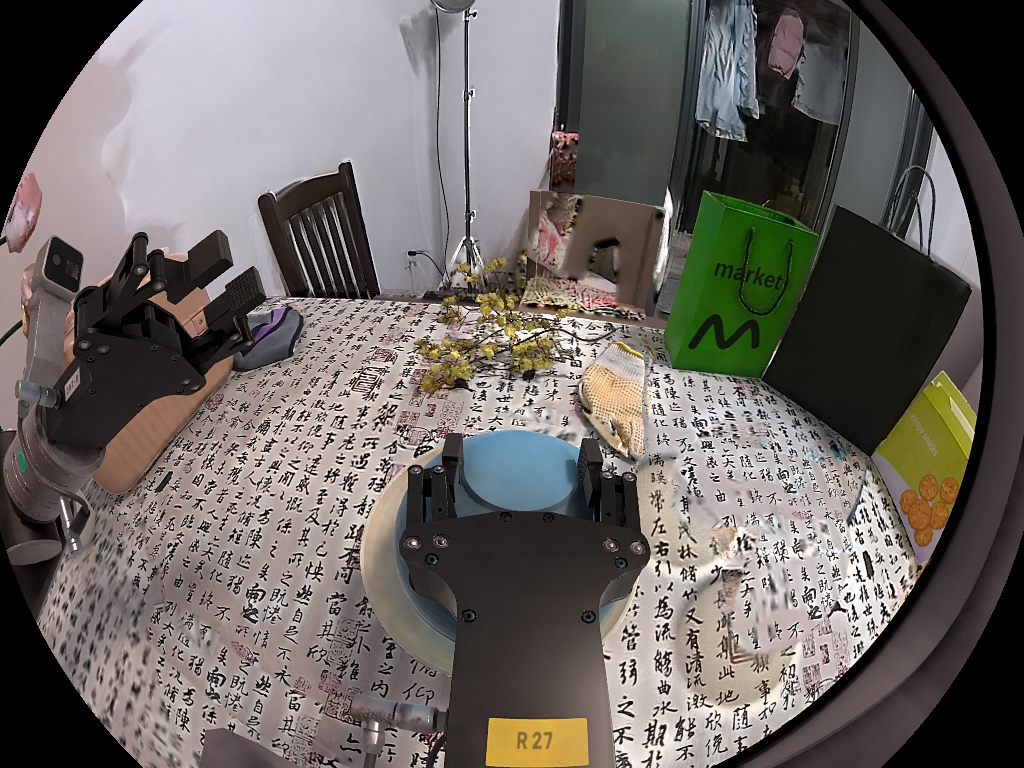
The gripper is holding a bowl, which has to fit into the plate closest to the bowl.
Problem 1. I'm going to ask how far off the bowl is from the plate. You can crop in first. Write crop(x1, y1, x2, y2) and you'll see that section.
crop(180, 280, 660, 760)
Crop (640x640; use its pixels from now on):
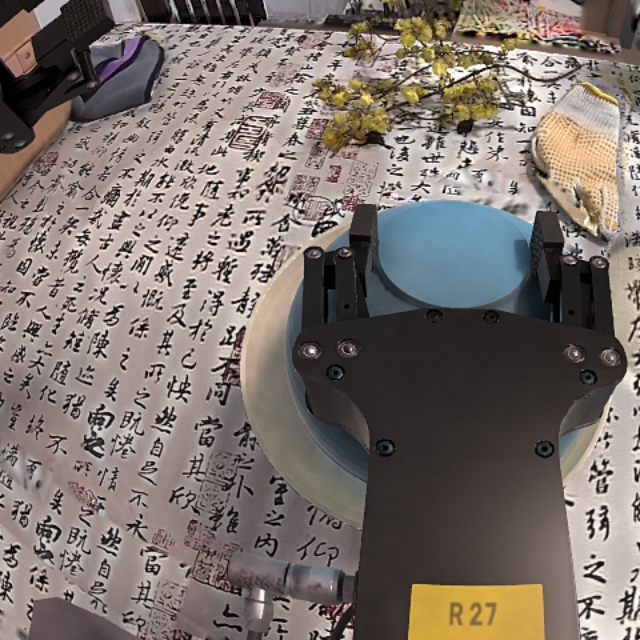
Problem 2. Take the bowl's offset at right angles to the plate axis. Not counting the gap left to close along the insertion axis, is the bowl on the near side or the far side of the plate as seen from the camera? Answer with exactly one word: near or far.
near
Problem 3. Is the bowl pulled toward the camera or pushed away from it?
pulled
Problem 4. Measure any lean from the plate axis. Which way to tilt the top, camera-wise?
Toward the camera.
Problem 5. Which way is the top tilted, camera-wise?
Away from the camera.
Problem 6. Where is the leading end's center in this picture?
(444, 355)
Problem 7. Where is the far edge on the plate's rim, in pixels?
(432, 208)
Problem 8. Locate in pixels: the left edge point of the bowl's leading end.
(292, 343)
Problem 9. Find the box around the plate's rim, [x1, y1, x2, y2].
[246, 208, 607, 534]
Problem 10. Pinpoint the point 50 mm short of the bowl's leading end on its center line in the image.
(450, 289)
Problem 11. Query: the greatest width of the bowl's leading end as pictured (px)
307 px
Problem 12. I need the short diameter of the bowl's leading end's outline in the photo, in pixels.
252 px
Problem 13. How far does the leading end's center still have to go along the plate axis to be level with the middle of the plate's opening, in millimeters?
17.1 mm
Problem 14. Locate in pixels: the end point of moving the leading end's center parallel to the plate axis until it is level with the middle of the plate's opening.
(443, 367)
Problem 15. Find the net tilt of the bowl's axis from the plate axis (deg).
10.6°
